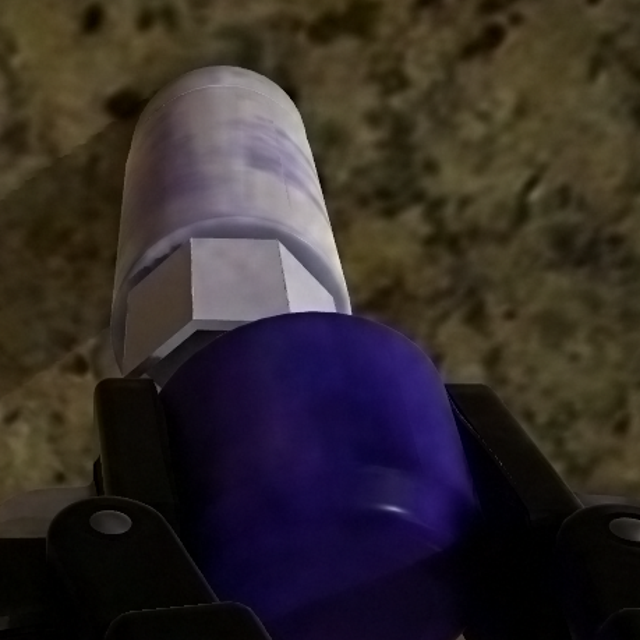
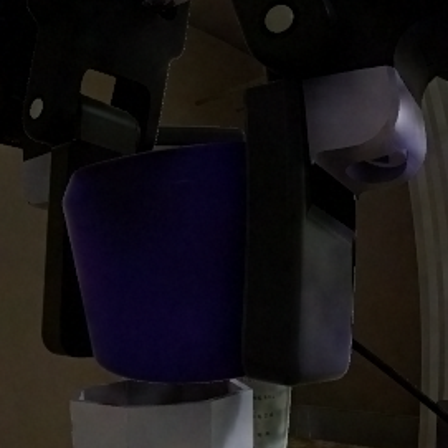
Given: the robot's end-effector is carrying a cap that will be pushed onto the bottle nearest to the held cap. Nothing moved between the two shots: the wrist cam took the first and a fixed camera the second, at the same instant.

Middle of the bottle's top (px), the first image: [234, 424]
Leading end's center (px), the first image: [292, 422]
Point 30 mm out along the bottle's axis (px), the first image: [244, 556]
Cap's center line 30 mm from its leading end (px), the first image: [331, 609]
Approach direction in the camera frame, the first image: [0.10, -0.53, 0.84]
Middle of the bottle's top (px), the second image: [159, 389]
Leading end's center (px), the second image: [204, 347]
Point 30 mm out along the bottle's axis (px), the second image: [146, 210]
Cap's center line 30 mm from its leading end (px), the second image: [176, 161]
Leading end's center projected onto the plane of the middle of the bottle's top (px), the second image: [205, 387]
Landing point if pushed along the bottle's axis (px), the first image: [289, 396]

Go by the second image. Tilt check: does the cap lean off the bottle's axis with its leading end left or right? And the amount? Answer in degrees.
Right, 3.9°

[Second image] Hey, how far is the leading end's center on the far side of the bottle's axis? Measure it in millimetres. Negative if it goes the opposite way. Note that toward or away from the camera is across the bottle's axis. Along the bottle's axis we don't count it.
-0.7

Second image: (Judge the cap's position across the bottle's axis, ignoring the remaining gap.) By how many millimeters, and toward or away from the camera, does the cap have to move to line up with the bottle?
0.7 mm away from the camera.

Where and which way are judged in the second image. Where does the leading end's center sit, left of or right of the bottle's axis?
Right

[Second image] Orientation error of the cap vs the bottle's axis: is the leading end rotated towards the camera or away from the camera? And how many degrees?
Away, 13.2°

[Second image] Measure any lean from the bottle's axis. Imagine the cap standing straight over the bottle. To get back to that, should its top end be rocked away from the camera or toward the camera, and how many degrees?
Away from the camera, 13.2 degrees.

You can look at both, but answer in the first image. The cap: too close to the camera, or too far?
Too close

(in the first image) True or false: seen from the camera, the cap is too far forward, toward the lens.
True

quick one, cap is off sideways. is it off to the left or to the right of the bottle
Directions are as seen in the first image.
to the right
